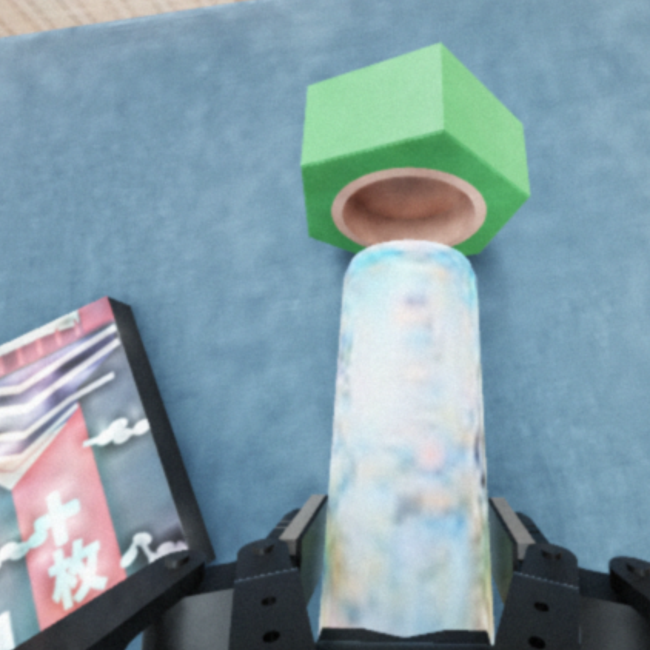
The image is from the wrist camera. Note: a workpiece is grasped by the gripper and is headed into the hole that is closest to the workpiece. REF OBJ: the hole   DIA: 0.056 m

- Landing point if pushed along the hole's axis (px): (410, 226)
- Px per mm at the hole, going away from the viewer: 1.3
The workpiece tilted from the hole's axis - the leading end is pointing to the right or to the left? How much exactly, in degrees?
Right, 1°
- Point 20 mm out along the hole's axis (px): (408, 262)
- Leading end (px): (410, 269)
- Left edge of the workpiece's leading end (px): (350, 269)
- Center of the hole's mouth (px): (408, 219)
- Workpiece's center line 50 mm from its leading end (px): (408, 387)
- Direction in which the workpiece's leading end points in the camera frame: [0.01, -0.96, 0.30]
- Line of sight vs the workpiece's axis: 64°
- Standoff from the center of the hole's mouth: 20.6 mm
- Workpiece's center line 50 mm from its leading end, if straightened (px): (410, 388)
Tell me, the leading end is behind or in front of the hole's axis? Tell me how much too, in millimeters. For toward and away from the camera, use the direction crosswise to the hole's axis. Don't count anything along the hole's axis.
Behind, 6.0 mm
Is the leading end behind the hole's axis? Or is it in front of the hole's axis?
Behind
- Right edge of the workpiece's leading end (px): (470, 270)
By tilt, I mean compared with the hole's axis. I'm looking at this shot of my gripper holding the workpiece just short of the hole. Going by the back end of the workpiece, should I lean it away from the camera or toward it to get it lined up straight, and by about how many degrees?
Away from the camera, 2°
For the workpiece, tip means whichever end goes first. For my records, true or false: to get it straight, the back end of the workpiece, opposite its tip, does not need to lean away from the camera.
False
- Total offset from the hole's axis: 6.0 mm
